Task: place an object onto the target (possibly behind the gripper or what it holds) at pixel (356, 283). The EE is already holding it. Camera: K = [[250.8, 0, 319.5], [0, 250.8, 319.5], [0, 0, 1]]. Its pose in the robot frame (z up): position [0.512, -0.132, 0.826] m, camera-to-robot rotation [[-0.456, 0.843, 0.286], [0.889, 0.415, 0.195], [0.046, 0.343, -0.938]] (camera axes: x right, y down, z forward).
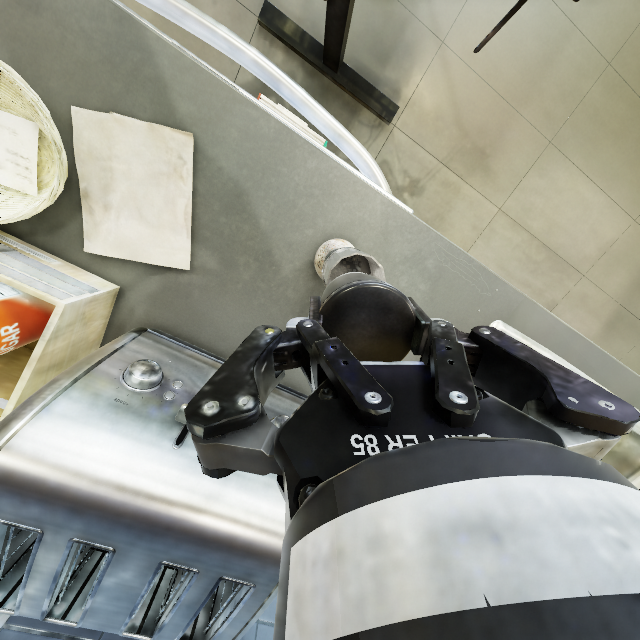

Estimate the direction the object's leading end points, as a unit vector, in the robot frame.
[-0.05, 0.02, -1.00]
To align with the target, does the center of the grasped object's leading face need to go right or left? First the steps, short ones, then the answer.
Leading end at (353, 304), target at (356, 283)
Gap along the axis ≈ 21.1 mm
Pushed straight on, it lands at (349, 297)
Its miss has a component of 6.6 px left
Scale that way ≈ 1.19 px/mm
Offset = 6.6 / 1.19 = 5.5 mm
Answer: right
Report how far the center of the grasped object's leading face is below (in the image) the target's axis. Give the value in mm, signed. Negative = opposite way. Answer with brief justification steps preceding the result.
Leading end at (353, 304), target at (356, 283)
Gap along the axis ≈ 21.1 mm
Pushed straight on, it lands at (349, 297)
Its miss has a component of 14.1 px toward the bottom of the picture
Scale that way ≈ 1.18 px/mm
Offset = 14.1 / 1.18 = 11.9 mm
Answer: 11.9
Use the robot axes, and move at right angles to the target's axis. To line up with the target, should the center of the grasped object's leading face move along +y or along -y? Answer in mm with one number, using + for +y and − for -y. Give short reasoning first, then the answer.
Move right ≈ 5.5 mm, along [-0.46, 0.89, 0.00]
Move toward the bottom of the picture ≈ -11.9 mm, along [0.89, 0.46, 0.00]
y: 5.5 × 0.89 + -11.9 × 0.46 = -0.6 mm
Answer: -0.6
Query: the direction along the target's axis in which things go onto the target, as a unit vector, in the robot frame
[0.00, 0.00, -1.00]
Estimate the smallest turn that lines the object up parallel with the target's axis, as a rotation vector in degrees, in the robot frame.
[-1, -3, 0]
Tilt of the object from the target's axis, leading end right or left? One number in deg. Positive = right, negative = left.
2
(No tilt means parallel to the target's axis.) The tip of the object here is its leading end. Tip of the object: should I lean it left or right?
Left.
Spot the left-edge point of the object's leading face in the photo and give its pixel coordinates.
(320, 304)
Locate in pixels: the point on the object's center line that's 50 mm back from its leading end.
(365, 332)
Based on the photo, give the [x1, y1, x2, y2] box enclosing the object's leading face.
[320, 271, 386, 334]
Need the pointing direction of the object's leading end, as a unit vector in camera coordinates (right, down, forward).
[-0.01, -0.38, 0.93]
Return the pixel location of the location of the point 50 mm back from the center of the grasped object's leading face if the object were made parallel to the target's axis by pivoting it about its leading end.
(368, 329)
